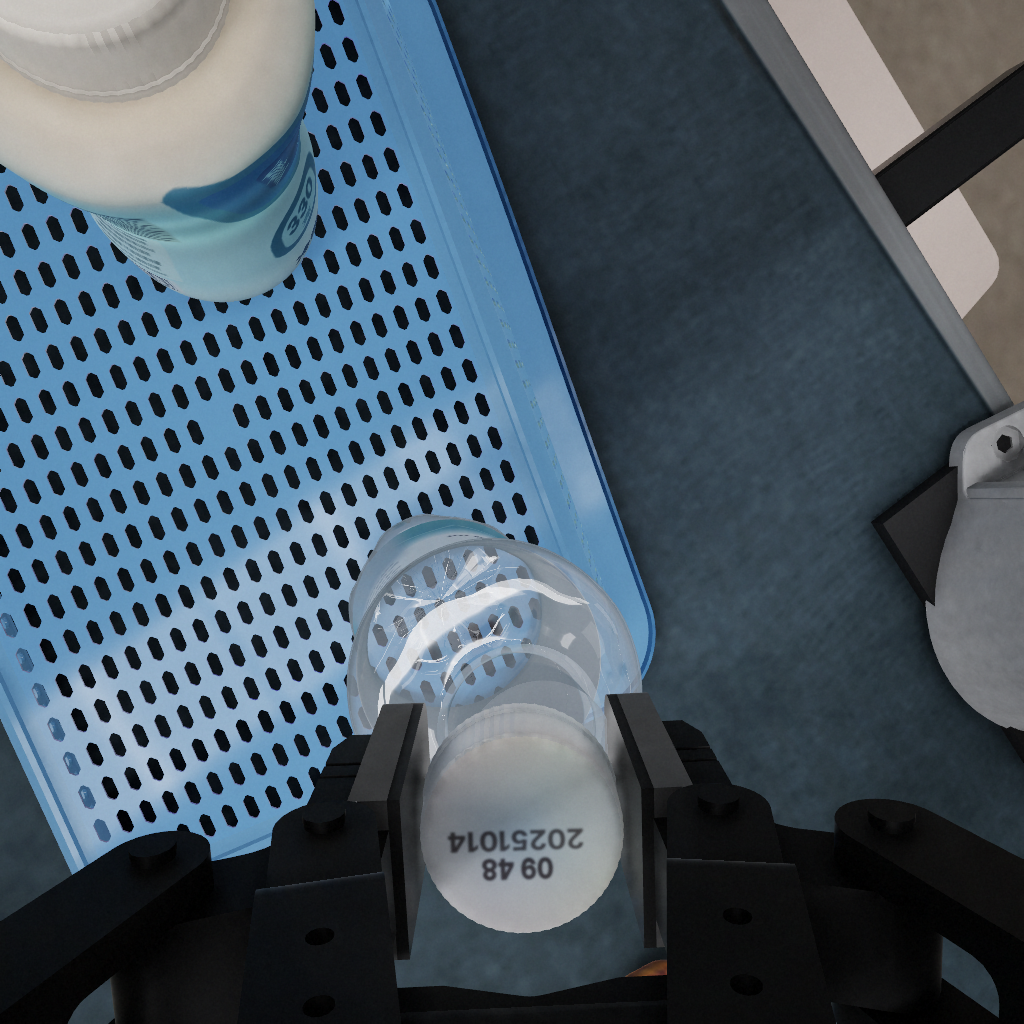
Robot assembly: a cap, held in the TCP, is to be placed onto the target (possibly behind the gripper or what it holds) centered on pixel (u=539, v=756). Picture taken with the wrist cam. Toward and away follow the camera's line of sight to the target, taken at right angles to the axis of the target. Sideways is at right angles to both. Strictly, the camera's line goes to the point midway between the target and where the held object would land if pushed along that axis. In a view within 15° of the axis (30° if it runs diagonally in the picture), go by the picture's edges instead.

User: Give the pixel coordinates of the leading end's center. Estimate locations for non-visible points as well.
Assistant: (520, 799)

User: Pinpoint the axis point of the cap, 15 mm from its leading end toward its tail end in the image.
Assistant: (522, 835)

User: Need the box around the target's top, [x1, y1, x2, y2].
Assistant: [463, 681, 614, 831]

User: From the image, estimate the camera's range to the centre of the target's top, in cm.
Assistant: 15.7 cm

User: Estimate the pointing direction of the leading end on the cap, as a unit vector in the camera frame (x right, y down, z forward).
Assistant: [0.00, -0.04, 1.00]

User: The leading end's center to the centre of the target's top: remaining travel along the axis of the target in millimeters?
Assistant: 4 mm

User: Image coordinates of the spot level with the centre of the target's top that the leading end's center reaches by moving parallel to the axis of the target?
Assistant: (516, 790)

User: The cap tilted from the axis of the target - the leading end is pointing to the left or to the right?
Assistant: Right

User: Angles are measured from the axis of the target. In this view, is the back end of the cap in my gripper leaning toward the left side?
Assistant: Yes

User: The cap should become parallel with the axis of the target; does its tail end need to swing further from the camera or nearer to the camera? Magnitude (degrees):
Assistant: Further, 6.3 deg

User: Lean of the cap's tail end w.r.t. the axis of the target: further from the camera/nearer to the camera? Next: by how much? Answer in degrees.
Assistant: Nearer, 6.3 deg

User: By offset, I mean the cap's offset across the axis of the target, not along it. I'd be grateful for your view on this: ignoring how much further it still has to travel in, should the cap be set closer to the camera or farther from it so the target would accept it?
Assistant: closer

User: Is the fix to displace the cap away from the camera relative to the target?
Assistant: No

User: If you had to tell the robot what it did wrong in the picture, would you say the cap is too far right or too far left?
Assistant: I'd say it's too far left.

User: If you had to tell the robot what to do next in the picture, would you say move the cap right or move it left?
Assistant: I'd say move it right.
